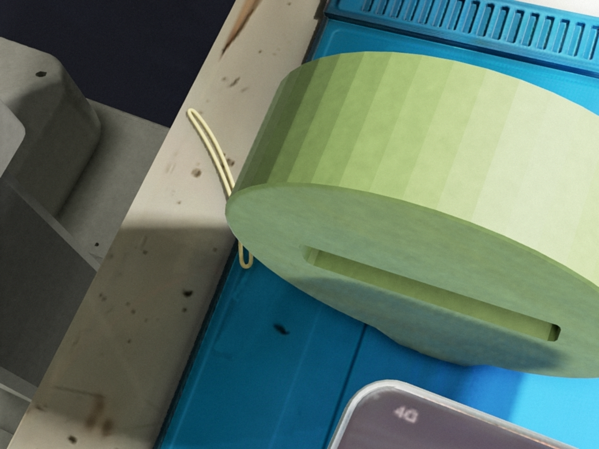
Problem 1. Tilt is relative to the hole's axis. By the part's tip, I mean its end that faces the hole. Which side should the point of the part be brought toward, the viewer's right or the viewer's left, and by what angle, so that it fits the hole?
The viewer's left, 2.6°
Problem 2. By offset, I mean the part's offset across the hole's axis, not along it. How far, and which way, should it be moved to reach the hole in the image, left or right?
29.6 mm left
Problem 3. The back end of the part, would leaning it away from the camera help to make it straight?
Yes
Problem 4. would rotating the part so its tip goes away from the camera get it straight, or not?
no
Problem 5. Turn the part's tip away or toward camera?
toward
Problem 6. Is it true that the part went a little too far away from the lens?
No
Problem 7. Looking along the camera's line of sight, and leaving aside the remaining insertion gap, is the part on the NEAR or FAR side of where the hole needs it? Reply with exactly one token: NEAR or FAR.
NEAR
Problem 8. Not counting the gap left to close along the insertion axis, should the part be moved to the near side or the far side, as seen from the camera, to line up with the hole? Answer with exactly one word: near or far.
far
